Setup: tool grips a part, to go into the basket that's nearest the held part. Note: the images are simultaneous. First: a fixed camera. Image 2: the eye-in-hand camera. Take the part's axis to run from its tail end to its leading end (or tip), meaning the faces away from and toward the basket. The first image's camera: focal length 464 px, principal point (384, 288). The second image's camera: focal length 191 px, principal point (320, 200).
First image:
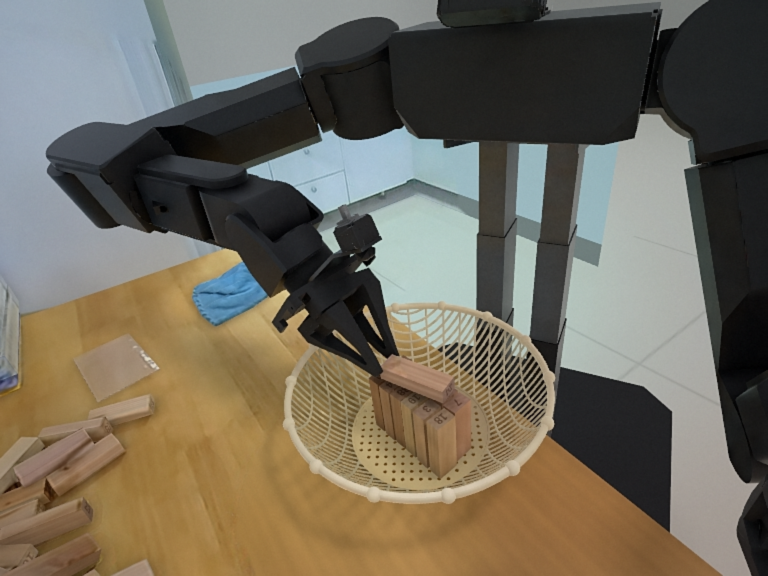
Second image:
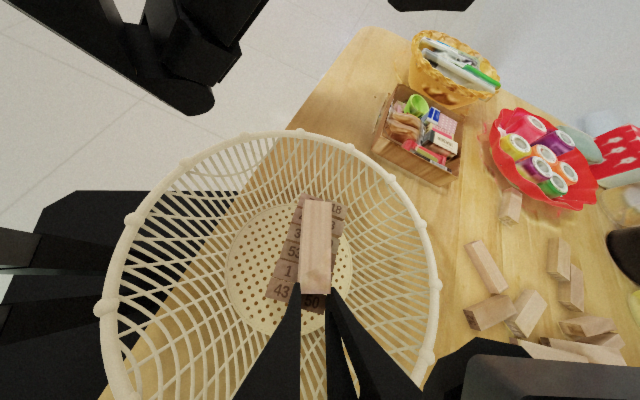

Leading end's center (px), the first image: (417, 383)
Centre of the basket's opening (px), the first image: (415, 377)
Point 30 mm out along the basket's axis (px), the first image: (412, 352)
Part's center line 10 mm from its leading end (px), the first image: (416, 374)
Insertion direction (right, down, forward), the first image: [0.11, 0.84, 0.54]
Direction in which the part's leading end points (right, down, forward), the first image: [0.12, 0.84, 0.53]
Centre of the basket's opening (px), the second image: (302, 255)
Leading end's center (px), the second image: (313, 245)
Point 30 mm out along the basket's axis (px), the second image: (308, 250)
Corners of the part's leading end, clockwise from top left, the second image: (302, 204), (327, 207), (325, 292), (296, 292)
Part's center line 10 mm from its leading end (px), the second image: (316, 244)
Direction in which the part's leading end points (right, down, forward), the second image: [-0.22, 0.35, 0.91]
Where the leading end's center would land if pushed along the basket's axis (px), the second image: (312, 246)
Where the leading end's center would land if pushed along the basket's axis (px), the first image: (417, 385)

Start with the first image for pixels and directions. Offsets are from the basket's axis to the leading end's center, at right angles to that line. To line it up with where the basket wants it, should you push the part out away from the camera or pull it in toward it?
Push out

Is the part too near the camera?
Yes

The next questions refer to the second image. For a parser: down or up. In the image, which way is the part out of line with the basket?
up

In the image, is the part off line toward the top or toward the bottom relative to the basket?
Toward the top
